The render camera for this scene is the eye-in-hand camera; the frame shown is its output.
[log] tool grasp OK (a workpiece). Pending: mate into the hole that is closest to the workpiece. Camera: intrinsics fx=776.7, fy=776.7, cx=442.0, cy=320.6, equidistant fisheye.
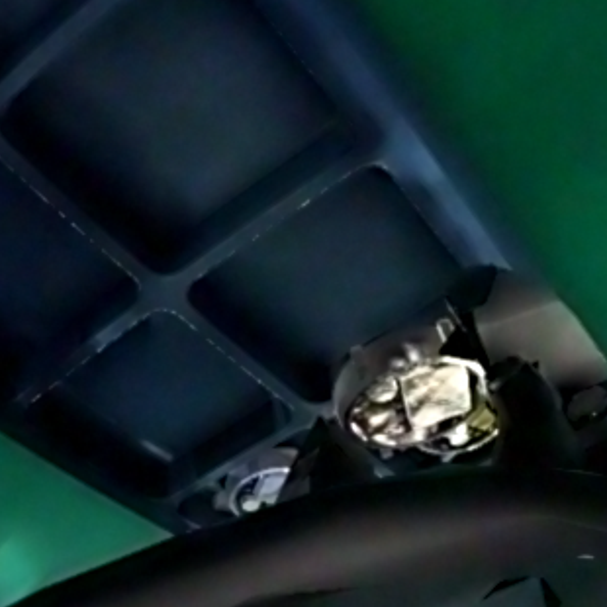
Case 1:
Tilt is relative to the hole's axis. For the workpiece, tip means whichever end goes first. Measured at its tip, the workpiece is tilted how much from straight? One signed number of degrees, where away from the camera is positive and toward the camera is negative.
-8.2°

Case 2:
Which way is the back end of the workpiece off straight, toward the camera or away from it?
Away from the camera, by 8.2°.

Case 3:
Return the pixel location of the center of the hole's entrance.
x=341, y=298

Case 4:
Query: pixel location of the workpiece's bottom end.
x=406, y=373

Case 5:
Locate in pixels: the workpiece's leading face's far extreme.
x=414, y=412

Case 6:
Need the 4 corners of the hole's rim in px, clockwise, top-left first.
x=177, y=293, x=377, y=156, x=491, y=303, x=315, y=409

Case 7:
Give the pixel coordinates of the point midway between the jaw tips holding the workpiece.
x=429, y=397

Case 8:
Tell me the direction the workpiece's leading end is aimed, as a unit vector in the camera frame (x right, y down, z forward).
[-0.31, -0.74, 0.60]

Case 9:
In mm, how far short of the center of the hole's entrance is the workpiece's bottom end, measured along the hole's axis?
33.8 mm

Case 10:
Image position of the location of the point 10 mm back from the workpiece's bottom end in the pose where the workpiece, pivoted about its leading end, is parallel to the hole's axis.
x=415, y=404

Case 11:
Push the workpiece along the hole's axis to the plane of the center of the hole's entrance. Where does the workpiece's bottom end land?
x=379, y=285

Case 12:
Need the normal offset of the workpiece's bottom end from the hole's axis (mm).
10.8 mm
